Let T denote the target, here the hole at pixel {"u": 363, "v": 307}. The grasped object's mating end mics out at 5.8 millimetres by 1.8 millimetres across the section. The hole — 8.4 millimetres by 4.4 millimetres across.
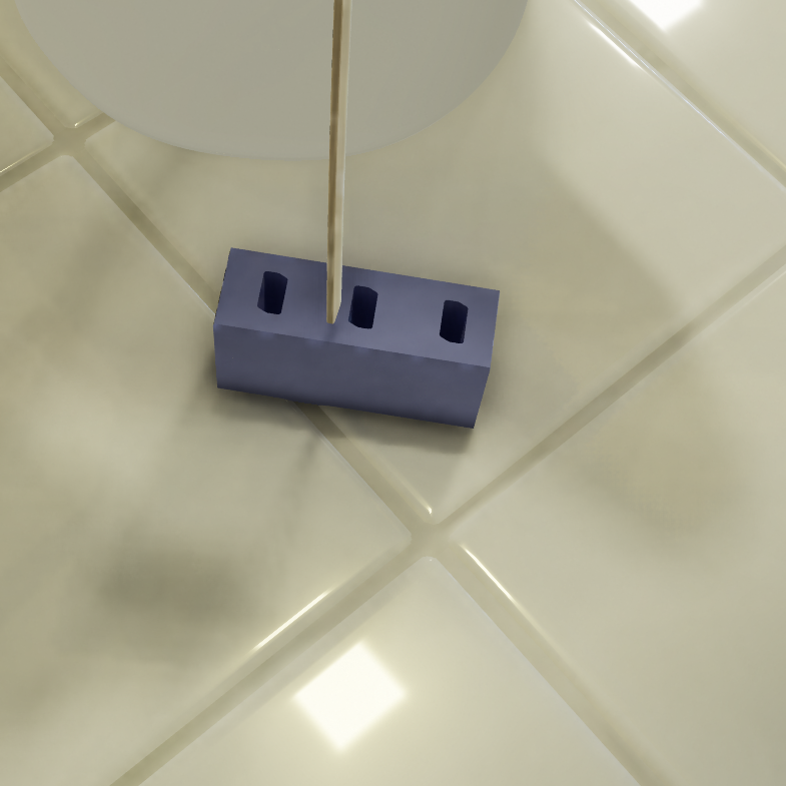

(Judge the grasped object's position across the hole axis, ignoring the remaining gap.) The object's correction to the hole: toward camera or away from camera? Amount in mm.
Away from camera, 4.8 mm.
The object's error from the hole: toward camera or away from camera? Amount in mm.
Toward camera, 4.8 mm.
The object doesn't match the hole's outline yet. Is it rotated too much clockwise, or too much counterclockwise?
It's rotated too much clockwise.
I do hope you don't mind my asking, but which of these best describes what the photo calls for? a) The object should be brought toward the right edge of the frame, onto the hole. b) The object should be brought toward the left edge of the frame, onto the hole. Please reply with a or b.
a
